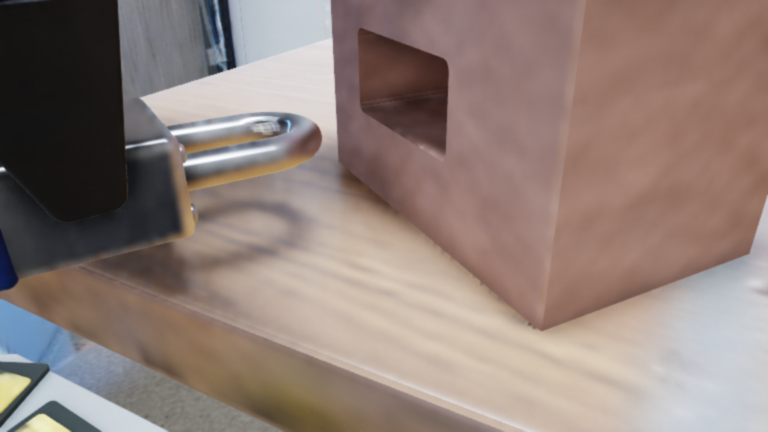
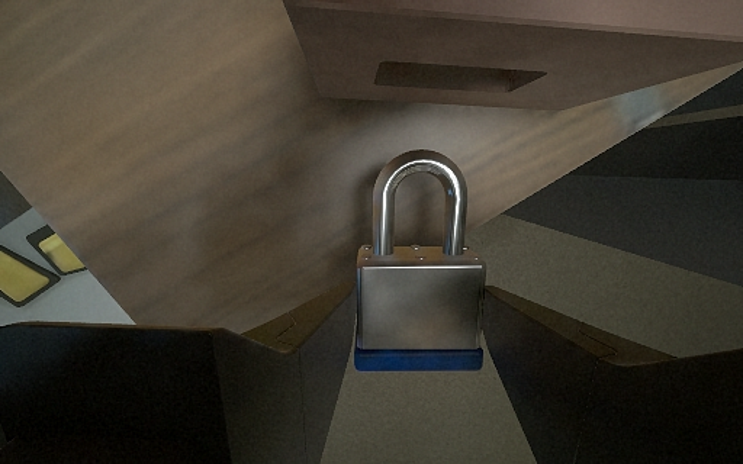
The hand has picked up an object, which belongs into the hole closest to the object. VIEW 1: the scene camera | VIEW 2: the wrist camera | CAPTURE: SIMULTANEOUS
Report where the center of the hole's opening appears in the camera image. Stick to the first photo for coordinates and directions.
(397, 89)

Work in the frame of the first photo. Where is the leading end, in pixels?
(316, 129)

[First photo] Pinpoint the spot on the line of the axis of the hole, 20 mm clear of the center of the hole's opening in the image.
(314, 101)

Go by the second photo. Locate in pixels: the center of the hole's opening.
(453, 79)

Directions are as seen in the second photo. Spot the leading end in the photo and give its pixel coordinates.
(421, 149)

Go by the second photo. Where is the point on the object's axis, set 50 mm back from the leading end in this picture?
(416, 300)

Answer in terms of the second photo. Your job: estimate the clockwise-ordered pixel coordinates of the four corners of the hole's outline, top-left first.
(380, 60), (551, 72), (507, 93), (373, 85)

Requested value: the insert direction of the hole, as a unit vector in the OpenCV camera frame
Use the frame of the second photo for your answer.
[0.04, -0.98, -0.20]

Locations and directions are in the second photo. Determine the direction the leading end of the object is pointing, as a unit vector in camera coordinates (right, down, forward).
[0.00, -0.98, -0.21]

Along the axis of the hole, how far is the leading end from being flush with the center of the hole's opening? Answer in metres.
0.0181 m

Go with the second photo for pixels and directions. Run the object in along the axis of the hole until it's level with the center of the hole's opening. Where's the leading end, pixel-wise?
(426, 86)

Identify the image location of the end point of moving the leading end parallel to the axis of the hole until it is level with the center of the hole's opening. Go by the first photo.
(387, 117)

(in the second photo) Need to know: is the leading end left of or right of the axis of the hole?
left

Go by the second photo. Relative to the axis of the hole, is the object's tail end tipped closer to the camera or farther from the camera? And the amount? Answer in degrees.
farther, 0.8°

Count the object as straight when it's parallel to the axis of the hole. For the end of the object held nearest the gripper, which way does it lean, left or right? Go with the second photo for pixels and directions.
right

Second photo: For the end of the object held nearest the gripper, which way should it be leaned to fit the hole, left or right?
left

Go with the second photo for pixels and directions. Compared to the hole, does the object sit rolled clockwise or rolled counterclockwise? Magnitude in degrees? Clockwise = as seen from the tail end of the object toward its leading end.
counterclockwise, 3.6°

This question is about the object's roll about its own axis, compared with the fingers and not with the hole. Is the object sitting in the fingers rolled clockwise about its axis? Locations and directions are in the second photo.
yes

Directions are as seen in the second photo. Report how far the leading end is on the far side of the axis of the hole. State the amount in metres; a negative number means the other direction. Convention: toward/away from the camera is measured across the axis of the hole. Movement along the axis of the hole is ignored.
0.0065

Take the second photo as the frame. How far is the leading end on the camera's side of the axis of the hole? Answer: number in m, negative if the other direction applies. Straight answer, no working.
-0.0065
